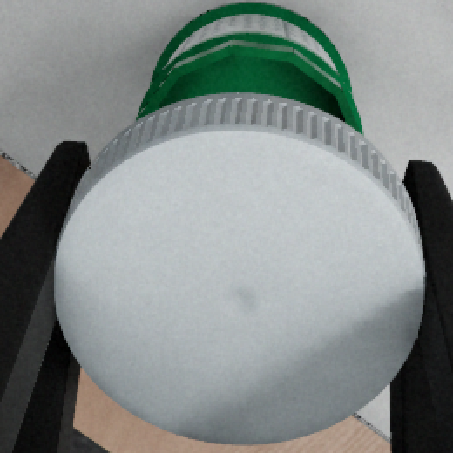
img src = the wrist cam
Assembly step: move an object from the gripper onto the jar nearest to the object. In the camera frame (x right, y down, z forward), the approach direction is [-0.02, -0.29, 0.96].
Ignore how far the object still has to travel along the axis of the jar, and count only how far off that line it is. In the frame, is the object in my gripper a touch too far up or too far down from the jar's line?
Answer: down
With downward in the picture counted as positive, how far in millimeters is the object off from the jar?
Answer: +2.2 mm
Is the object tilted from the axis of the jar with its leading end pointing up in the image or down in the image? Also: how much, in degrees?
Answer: 12° up
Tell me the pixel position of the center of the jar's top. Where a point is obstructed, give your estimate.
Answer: (248,163)
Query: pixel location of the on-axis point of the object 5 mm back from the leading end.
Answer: (240,281)
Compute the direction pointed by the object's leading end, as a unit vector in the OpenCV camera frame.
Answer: [0.01, -0.48, 0.88]
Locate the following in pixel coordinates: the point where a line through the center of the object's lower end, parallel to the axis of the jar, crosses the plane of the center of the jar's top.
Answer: (246,178)
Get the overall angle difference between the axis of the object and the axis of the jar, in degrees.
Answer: 12
